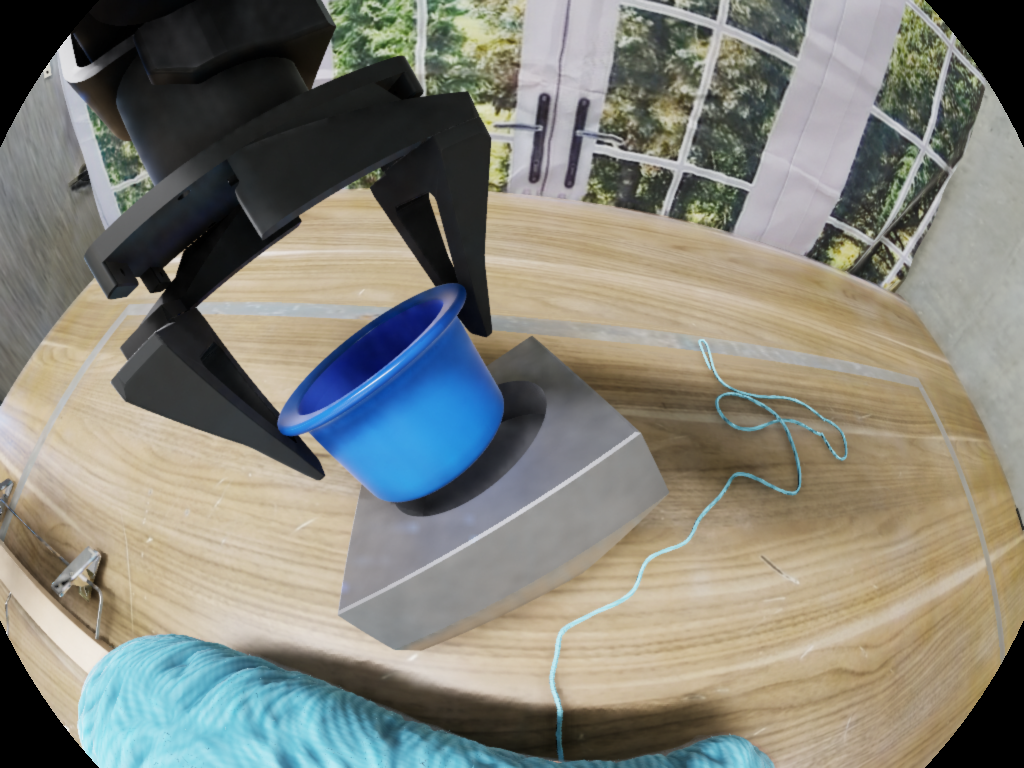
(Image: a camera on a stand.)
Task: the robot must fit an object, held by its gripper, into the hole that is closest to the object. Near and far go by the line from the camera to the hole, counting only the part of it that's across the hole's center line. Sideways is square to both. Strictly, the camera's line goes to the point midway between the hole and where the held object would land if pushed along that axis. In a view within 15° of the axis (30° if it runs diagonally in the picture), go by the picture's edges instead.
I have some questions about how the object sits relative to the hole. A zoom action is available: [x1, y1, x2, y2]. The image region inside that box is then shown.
[270, 290, 610, 630]
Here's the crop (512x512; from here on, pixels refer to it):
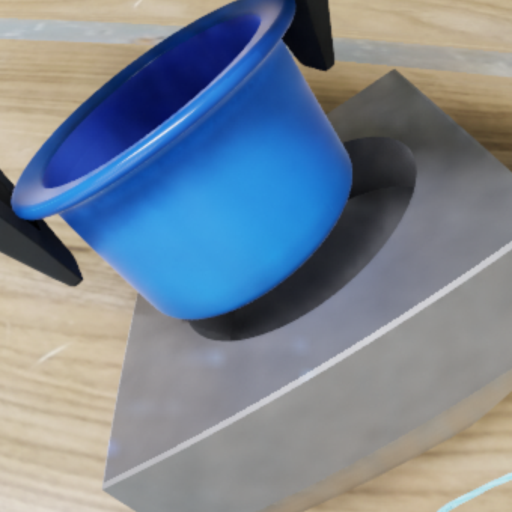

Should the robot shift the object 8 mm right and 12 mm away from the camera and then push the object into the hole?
No. That move goes the wrong way. Swing the object's back end 5.2° away from the camera, pivoting on its leading end. Shift the object 8 mm right and 12 mm toward the camera. Then guide it straight in.
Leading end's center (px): (247, 225)
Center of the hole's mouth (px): (292, 228)
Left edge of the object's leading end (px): (155, 300)
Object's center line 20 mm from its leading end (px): (203, 170)
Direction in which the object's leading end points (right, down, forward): [0.46, 0.75, 0.47]
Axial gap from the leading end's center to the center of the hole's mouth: 3 mm
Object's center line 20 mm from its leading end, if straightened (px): (200, 169)
